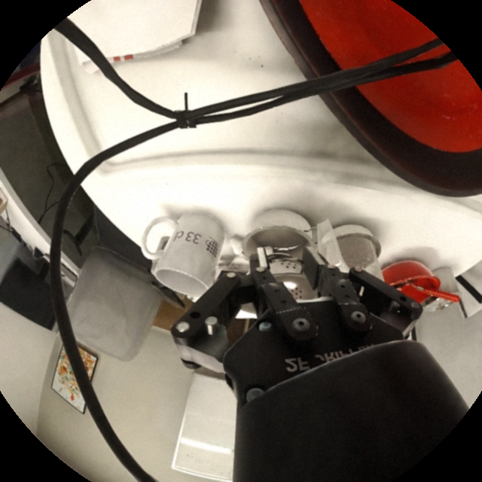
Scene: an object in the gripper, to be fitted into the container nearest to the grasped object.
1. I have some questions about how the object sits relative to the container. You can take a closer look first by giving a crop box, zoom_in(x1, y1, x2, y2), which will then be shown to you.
zoom_in(180, 170, 320, 310)
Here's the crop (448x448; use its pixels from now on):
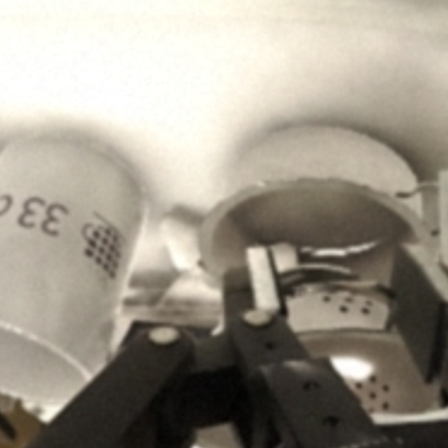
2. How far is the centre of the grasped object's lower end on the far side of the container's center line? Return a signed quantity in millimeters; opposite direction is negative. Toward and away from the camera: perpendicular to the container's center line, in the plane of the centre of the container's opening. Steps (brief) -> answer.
Leading end at (301, 312), container at (316, 260)
Gap along the axis ≈ 32.8 mm
Pushed straight in, it lands at (308, 242)
Its miss has a component of 17.9 px nearer to the camera
Scale that way ≈ 1.45 px/mm
Offset = 17.9 / 1.45 = 12.3 mm
Answer: -12.3
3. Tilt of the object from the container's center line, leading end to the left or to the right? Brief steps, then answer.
Leading end at (301, 312)
10 mm back along its center line: (303, 334)
If it were straight, that would be at (298, 335)
The difference has a component of 5.2 px to the right
At about 2.75 px/mm, that's 5.2 / 2.75 = 1.9 mm
Its rear end leans asin(1.9 / 10) = 11° that way, so its leading end points to the left
Answer: left
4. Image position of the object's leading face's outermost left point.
(225, 316)
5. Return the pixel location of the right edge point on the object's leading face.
(375, 307)
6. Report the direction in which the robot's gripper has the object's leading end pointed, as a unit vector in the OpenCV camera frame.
[0.00, -0.74, 0.67]
